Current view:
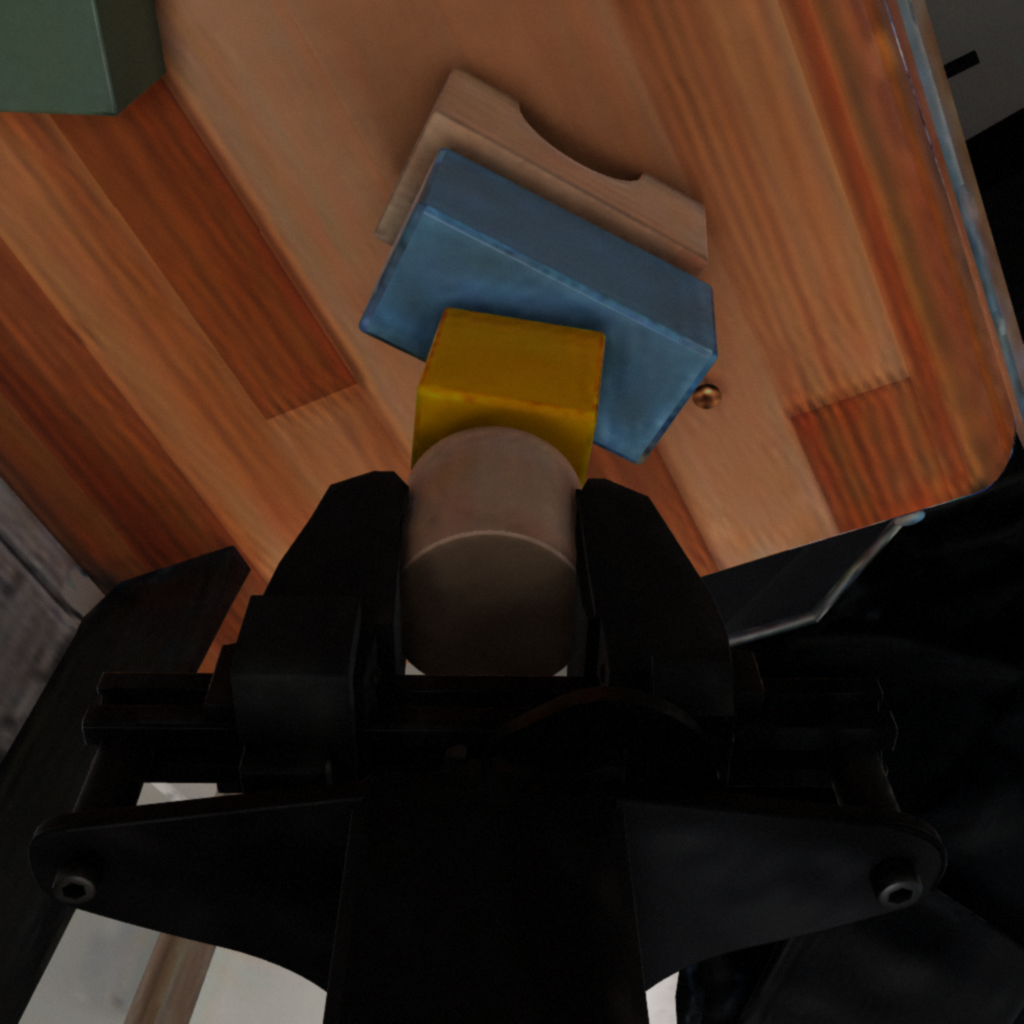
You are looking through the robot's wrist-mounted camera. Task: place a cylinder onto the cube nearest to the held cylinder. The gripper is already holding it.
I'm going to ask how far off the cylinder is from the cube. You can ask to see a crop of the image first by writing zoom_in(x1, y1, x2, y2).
zoom_in(300, 320, 670, 690)
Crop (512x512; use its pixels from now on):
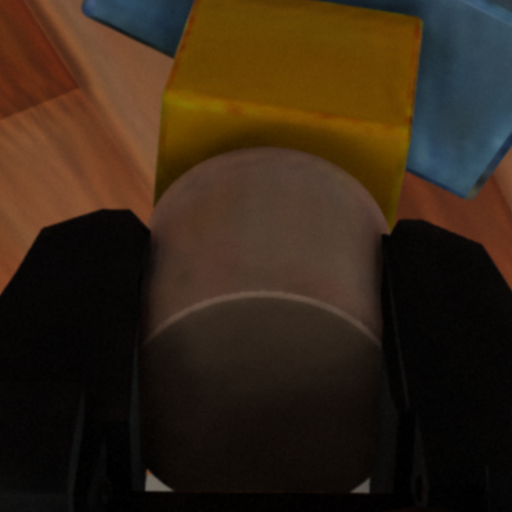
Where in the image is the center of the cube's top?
(272, 212)
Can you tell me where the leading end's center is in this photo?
(267, 252)
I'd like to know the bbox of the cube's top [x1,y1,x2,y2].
[144, 92, 413, 321]
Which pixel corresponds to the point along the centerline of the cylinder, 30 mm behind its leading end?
(265, 411)
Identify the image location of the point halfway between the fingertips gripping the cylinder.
(264, 304)
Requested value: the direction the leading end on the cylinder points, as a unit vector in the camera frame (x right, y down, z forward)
[-0.01, -0.55, 0.84]
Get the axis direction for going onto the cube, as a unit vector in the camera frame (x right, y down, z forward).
[0.11, -0.60, 0.79]
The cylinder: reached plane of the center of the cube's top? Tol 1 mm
No
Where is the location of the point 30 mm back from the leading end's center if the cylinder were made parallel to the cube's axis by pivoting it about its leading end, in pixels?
(232, 425)
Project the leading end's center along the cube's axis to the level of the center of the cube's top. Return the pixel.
(275, 212)
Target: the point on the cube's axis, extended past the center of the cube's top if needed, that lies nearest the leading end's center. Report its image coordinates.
(264, 251)
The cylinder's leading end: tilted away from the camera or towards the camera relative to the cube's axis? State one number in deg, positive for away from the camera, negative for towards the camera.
5
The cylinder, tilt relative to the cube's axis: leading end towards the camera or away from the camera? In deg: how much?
Away, 5°
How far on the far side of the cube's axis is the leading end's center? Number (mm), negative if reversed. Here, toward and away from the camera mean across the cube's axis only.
0.1
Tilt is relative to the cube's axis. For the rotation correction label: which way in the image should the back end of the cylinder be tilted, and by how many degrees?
Left, 6°
